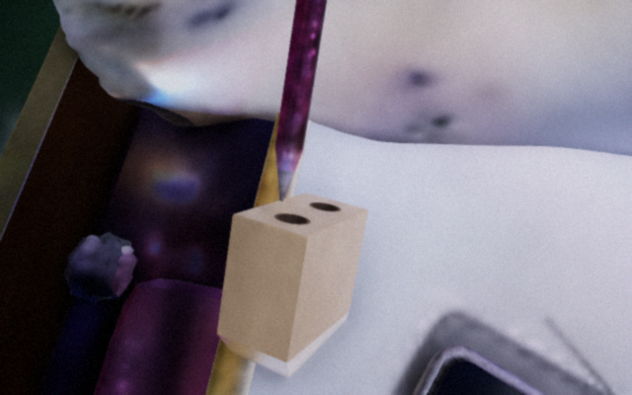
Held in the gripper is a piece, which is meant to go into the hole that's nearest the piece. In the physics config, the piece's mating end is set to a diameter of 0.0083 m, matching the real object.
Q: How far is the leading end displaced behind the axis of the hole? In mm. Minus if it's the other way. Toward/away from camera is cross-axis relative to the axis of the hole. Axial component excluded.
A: -0.7
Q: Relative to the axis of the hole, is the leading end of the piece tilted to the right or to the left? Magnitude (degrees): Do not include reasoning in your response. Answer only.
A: 0 degrees
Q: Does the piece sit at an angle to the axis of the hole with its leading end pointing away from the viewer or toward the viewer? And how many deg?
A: toward, 6 degrees
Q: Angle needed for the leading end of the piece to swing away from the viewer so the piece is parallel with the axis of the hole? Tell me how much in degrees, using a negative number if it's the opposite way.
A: 6
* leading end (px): [281, 201]
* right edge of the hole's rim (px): [307, 221]
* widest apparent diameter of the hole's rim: 30 px
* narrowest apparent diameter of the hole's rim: 8 px
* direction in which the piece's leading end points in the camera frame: [-0.15, 0.98, 0.13]
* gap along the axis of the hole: 4.9 mm
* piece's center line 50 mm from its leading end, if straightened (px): [309, 19]
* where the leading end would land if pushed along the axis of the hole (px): [279, 217]
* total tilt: 6 degrees
